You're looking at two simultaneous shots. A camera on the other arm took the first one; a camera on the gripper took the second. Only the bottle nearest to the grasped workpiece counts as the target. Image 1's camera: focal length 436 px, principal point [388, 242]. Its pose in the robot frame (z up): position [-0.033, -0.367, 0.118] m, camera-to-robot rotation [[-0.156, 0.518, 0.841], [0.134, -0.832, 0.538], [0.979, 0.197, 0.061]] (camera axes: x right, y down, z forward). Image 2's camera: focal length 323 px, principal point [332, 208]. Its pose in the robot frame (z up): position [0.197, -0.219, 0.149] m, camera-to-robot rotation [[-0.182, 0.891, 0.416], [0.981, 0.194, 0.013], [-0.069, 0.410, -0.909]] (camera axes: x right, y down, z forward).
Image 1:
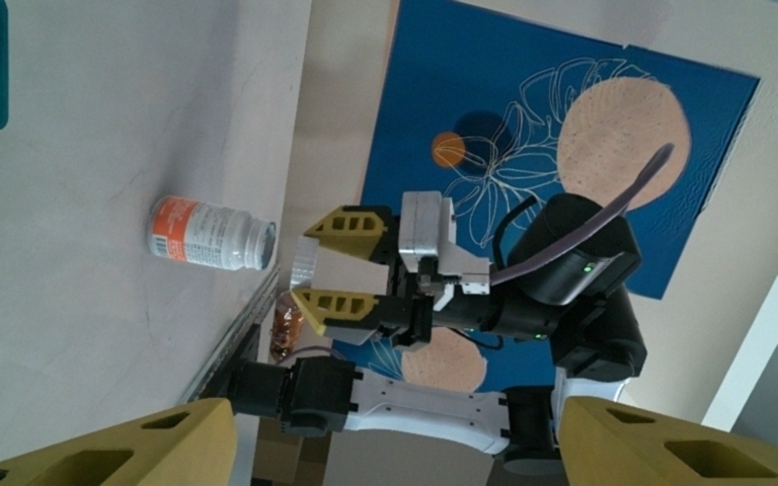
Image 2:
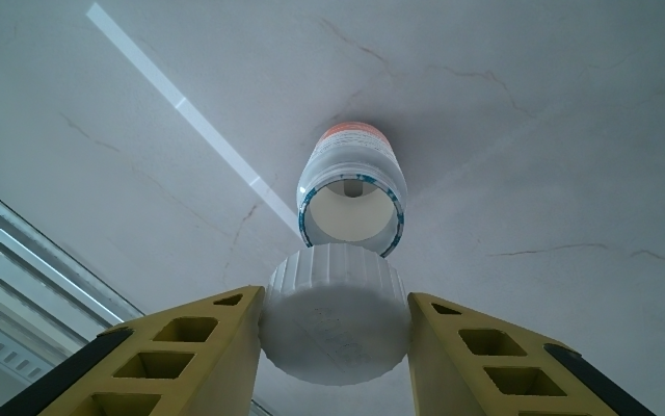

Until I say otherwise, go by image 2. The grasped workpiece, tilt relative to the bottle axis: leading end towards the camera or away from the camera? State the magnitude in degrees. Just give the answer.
5° towards
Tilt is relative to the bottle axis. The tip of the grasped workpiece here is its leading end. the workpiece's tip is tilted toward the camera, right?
yes
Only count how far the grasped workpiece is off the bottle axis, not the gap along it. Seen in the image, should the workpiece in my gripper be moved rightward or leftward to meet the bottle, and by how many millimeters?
Rightward, 3 mm
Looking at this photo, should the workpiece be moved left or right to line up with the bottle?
It should be moved right.
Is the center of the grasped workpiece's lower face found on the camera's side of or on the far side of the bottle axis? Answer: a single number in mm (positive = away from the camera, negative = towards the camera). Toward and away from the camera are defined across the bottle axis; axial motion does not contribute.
16
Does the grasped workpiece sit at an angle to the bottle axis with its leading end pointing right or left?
Left
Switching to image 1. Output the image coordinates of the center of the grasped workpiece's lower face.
[294, 263]
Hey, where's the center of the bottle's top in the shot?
[269, 245]
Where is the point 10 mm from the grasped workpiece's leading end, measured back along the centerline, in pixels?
[307, 265]
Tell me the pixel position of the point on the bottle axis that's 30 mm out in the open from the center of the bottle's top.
[310, 254]
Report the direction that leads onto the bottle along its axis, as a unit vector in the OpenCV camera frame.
[-0.98, -0.20, -0.06]
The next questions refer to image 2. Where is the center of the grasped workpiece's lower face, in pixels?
[335, 298]
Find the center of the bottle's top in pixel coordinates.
[350, 224]
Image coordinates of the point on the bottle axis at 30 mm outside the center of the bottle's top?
[348, 279]
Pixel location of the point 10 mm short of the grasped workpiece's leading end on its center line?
[335, 325]
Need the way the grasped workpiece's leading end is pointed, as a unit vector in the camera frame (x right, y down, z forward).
[0.01, -0.49, 0.87]
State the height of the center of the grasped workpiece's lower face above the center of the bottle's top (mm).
18
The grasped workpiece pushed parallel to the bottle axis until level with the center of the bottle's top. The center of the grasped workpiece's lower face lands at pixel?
[338, 265]
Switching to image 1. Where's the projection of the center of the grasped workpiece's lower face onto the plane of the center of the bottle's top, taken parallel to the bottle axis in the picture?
[270, 258]
